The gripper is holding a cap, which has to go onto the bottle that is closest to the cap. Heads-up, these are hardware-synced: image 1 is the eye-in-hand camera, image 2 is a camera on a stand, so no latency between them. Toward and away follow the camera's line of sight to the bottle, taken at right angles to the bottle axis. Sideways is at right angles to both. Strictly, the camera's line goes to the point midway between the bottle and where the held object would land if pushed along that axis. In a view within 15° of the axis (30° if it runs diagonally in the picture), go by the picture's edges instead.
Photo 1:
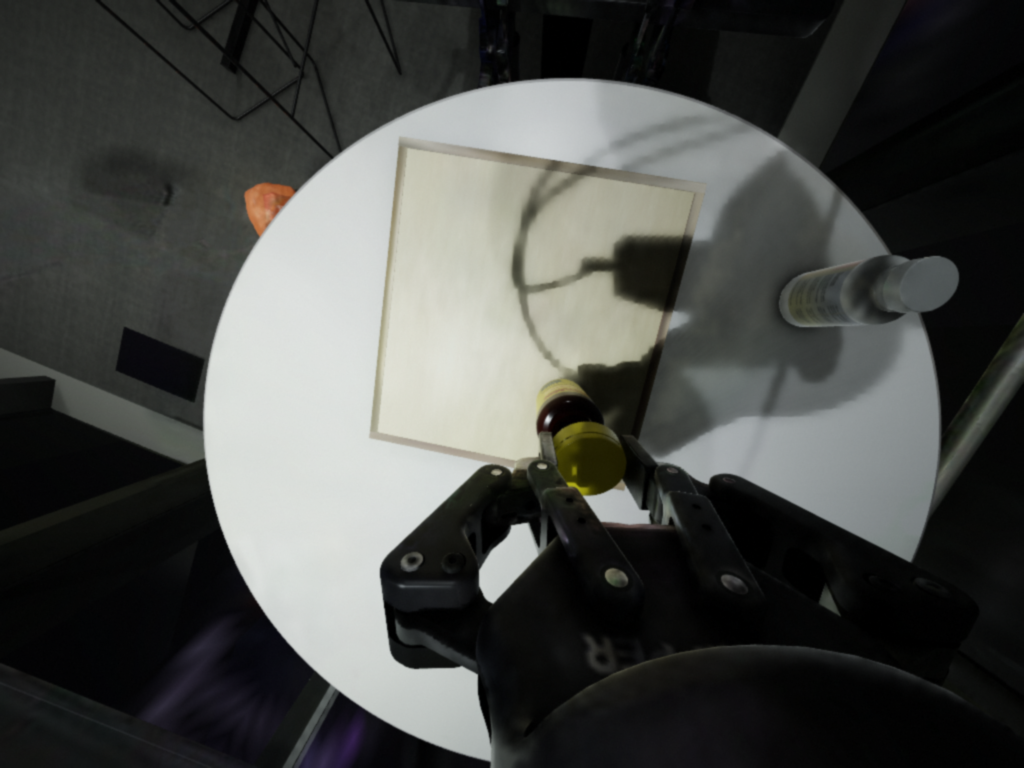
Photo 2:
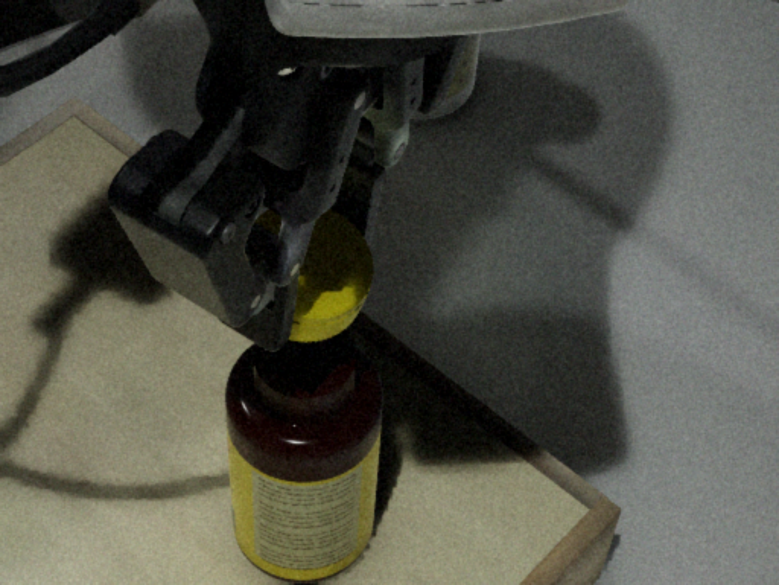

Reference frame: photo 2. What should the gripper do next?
Swing the cap's rear end 13 degrees left and 7 degrees to the far side, pivoting on its leading end. Shift the cap 2.3 mm right and 3.1 mm to the near side. Then slide it straight on.

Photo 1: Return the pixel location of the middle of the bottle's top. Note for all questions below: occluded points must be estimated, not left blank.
[573, 437]

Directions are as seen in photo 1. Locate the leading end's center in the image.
[584, 451]

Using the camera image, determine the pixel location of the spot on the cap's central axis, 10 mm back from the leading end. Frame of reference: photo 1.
[587, 463]

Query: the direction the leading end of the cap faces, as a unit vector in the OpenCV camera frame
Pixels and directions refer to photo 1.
[0.05, -0.41, 0.91]

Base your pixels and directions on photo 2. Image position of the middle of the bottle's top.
[304, 355]

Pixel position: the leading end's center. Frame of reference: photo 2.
[297, 282]

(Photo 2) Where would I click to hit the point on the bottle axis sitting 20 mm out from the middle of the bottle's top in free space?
[305, 317]

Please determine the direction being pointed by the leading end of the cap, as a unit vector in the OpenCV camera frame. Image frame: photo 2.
[-0.28, 0.49, 0.83]

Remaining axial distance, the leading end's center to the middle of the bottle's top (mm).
33.2 mm

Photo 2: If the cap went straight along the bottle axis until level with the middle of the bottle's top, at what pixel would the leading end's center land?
[297, 347]

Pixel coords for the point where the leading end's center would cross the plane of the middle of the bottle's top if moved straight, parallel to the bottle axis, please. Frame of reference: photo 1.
[576, 432]

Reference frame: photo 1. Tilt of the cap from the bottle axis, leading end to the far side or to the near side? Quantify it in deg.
Near side, 14 degrees

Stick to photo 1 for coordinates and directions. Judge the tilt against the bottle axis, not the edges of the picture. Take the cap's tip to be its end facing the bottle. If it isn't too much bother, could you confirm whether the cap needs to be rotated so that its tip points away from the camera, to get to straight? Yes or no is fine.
Yes
